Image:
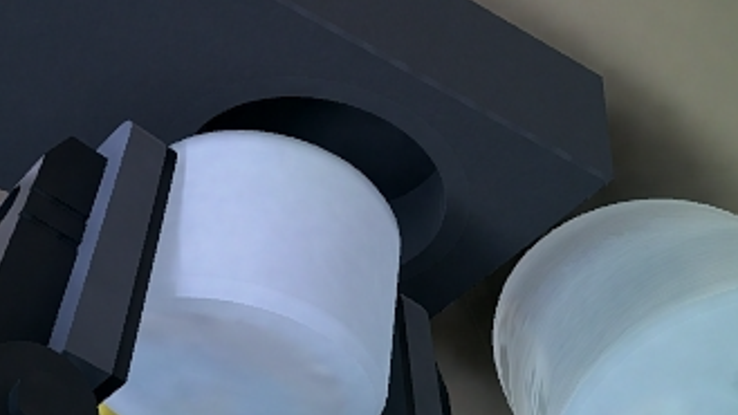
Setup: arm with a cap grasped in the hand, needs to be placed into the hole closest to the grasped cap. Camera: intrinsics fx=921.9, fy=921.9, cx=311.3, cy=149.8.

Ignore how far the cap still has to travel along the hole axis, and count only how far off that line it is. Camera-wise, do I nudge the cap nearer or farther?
farther

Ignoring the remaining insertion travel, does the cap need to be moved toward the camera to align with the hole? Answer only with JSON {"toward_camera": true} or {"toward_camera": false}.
{"toward_camera": false}

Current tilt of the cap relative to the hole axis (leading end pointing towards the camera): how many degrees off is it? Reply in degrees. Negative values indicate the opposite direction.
0
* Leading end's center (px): (262, 226)
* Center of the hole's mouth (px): (310, 197)
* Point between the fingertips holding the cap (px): (236, 285)
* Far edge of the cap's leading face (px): (247, 304)
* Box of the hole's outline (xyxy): [179, 96, 445, 279]
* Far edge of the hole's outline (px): (291, 275)
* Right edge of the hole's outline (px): (441, 225)
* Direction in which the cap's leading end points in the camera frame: [0.14, -0.70, 0.70]
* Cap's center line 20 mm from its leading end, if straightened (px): (232, 352)
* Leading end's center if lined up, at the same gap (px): (301, 244)
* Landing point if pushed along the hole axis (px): (274, 179)
